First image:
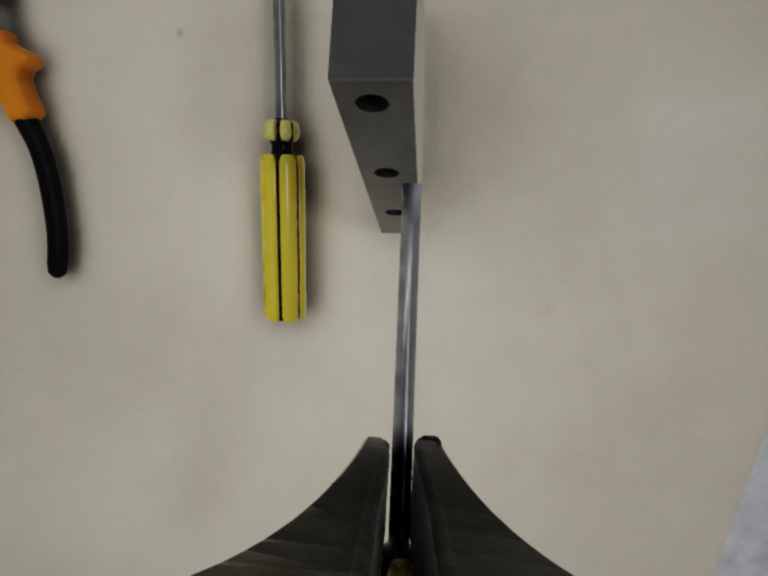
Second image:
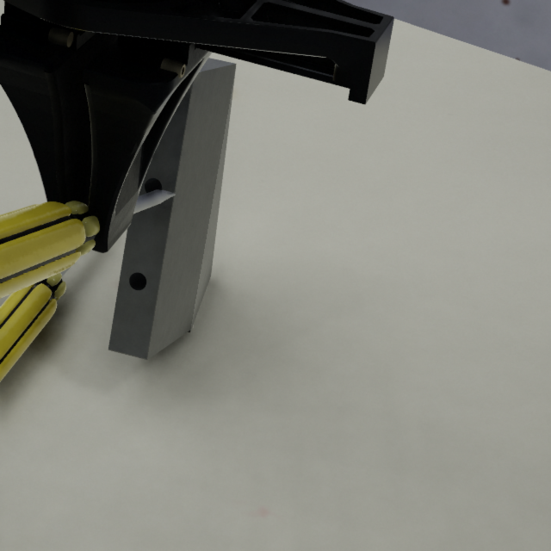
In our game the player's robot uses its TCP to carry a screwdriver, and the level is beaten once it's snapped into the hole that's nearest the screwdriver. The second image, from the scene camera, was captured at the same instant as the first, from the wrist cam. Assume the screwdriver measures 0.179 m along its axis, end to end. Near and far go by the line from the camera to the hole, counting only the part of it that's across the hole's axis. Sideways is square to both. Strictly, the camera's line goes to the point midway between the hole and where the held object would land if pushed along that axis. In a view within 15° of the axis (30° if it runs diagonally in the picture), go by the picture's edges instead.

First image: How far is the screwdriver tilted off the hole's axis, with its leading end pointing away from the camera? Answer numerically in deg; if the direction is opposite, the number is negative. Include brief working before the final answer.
If it were straight, the screwdriver would be seen about 70° from end-on
It's seen about 68° from end-on
Its tail end leans 70 - 68 = 2° nearer to the camera, so its leading end points further from the camera
Answer: 2

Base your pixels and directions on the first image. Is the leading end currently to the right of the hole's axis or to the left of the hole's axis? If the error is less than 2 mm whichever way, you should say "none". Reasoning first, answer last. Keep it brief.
Leading end at [412, 183], hole at [386, 172]
Gap along the axis ≈ 2.9 mm
Pushed straight in, it lands at [412, 173]
Its miss has a component of 25.8 px to the right
Scale that way ≈ 3.73 px/mm
Offset = 25.8 / 3.73 = 6.9 mm
Answer: Right

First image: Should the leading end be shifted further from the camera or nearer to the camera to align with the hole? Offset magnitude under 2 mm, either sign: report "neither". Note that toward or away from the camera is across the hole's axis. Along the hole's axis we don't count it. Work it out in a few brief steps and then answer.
The first image: leading end at [412, 183], hole at [386, 172]
The second image: leading end at [168, 192], hole at [153, 187]
Let g be the gap along the axis, d the offset away from the first image's camera, and s the offset to the right in the first image
s ≈ 6.9 mm
In the first image it looks 2.5 mm out along the axis: 0.93 g + 0.37 d - 0.01 s = 2.5
In the second image it looks 3.9 mm across the axis (down is positive): 0.79 d + 0.61 s = 3.9
Solving: g = 2.9 mm, d = -0.4 mm
Answer: neither

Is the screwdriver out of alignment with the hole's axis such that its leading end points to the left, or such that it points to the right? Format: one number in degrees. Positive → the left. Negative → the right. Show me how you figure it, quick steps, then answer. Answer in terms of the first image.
Leading end at [412, 183]
50 mm back along its center line: [405, 374]
If it were straight, that would be at [404, 374]
The difference has a component of 0.6 px to the right
At about 3.99 px/mm, that's 0.6 / 3.99 = 0.2 mm
Its tail end leans asin(0.2 / 50) = 0° that way
Answer: 0

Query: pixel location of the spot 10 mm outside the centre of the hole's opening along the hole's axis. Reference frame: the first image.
[384, 208]

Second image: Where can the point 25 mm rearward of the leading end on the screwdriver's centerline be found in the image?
[145, 201]

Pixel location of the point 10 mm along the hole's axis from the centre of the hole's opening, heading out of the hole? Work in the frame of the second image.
[143, 190]

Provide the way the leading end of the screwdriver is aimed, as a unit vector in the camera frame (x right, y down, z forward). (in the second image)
[0.25, -0.16, 0.95]

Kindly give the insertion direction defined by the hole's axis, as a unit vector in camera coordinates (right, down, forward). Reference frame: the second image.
[0.26, -0.18, 0.95]

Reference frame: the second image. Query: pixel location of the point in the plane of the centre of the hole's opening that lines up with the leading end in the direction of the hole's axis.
[171, 191]

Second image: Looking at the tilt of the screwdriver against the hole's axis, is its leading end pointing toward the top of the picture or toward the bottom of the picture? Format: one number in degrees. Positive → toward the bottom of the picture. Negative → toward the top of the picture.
1

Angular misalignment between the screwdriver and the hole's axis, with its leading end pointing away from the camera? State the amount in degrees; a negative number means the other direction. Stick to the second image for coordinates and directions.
1
